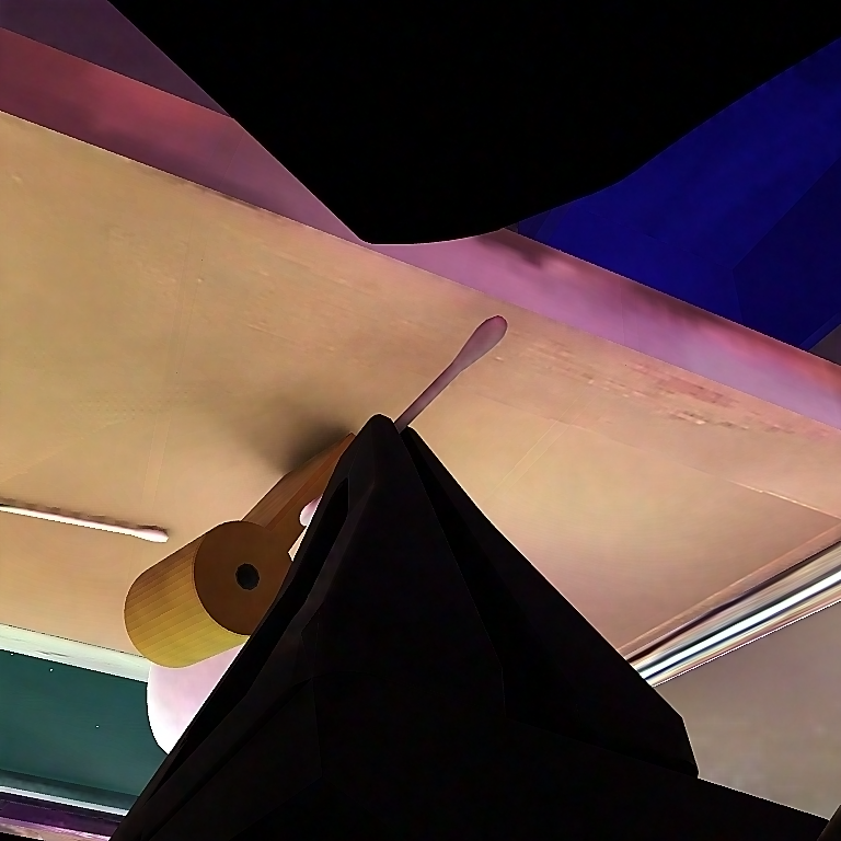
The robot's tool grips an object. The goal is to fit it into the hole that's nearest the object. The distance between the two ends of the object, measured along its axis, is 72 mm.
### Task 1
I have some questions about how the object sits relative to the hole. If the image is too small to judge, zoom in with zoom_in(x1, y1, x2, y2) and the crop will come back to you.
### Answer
zoom_in(190, 480, 350, 640)
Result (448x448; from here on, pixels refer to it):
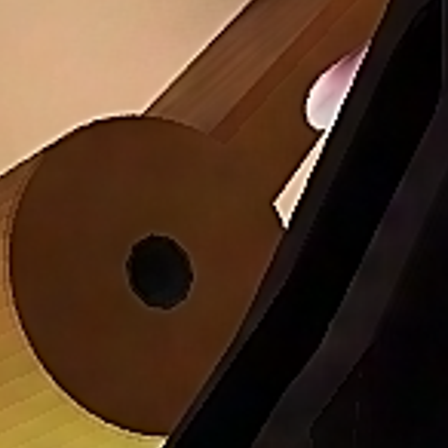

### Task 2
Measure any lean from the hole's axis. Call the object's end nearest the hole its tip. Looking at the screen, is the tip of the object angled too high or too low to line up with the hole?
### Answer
Too low

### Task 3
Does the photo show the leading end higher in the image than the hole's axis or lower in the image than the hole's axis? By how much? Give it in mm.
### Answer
higher, 4.8 mm

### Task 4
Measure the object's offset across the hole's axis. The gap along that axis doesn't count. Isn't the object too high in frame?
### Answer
Yes

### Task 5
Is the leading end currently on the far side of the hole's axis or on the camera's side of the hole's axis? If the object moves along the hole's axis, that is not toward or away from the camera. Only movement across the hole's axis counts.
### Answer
far side

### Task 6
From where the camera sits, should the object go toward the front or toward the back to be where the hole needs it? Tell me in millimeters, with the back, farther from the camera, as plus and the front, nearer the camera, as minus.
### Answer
-7.2 mm

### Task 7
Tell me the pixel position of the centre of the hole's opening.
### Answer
x=160, y=271

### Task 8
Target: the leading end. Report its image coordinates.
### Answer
x=317, y=119

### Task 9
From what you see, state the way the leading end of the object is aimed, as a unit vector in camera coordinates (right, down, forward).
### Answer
[-0.54, 0.53, 0.65]

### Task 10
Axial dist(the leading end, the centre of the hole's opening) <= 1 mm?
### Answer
no

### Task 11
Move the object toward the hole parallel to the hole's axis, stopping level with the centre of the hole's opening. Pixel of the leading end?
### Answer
x=198, y=185

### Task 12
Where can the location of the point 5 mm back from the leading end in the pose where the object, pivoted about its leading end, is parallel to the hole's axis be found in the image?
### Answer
x=354, y=99

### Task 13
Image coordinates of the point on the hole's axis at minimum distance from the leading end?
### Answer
x=280, y=209
